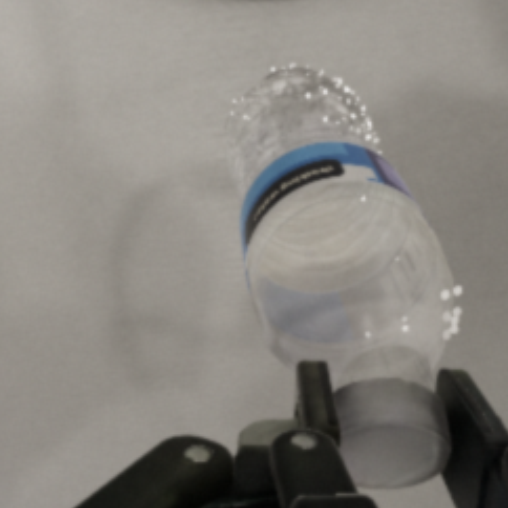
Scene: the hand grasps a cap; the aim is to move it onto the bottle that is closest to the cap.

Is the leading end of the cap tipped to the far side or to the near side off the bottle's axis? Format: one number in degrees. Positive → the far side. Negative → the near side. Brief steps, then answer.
If it were straight, the cap would be seen about 46° from end-on
It's seen about 57° from end-on
Its back end leans 57 - 46 = 11° to the far side, so its leading end points to the near side
Answer: -11

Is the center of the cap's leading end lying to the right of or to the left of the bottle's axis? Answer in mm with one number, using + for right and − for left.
-3.2

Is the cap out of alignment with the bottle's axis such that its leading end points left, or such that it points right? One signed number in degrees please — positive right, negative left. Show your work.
Leading end at (380, 413)
10 mm back along its center line: (384, 451)
If it were straight, that would be at (391, 445)
The difference has a component of 8.8 px left
At about 4.48 px/mm, that's 8.8 / 4.48 = 2.0 mm
Its back end leans asin(2.0 / 10) = 12° that way, so its leading end points right
Answer: 12

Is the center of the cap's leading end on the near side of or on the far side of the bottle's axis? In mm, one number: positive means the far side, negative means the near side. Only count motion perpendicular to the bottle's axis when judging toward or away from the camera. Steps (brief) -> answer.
Leading end at (380, 413), bottle at (393, 408)
Gap along the axis ≈ 5.3 mm
Pushed straight on, it lands at (375, 397)
Its miss has a component of 15.9 px to the near side
Scale that way ≈ 2.98 px/mm
Offset = 15.9 / 2.98 = 5.3 mm
Answer: -5.3

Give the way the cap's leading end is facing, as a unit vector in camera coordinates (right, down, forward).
[0.04, -0.68, 0.73]

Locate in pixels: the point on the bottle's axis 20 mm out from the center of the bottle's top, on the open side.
(417, 472)

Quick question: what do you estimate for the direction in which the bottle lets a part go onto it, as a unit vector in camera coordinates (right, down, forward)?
[-0.09, -0.50, 0.86]
